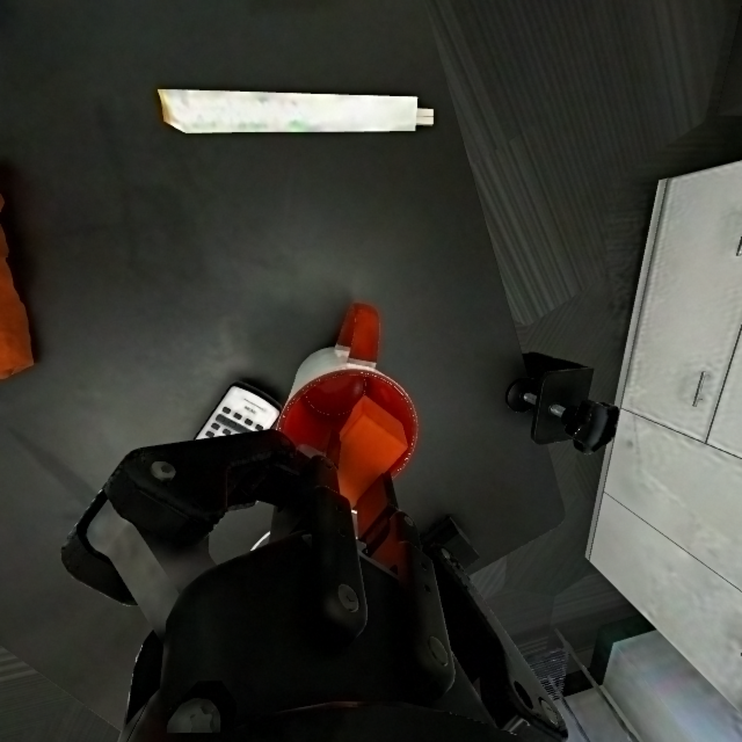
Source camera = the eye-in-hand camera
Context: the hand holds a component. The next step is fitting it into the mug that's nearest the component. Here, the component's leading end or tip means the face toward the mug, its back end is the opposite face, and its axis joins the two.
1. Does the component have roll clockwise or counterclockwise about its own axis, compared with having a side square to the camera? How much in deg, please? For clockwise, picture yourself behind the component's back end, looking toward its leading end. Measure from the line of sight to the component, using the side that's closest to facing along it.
Clockwise, 32°
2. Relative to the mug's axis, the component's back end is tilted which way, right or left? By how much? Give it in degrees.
Left, 11°
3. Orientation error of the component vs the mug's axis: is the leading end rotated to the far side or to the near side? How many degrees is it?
Far side, 5°
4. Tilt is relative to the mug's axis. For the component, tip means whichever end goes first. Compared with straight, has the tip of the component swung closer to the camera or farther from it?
farther
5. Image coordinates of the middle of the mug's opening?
(350, 438)
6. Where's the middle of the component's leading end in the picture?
(351, 445)
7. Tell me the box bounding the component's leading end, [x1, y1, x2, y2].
[302, 393, 403, 493]
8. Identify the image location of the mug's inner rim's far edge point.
(366, 491)
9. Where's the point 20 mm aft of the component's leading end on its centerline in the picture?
(349, 463)
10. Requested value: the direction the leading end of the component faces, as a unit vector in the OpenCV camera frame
[-0.01, -0.24, 0.97]
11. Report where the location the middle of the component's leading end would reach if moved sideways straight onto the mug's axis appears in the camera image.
(352, 445)
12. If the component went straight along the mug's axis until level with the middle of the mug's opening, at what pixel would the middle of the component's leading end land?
(349, 438)
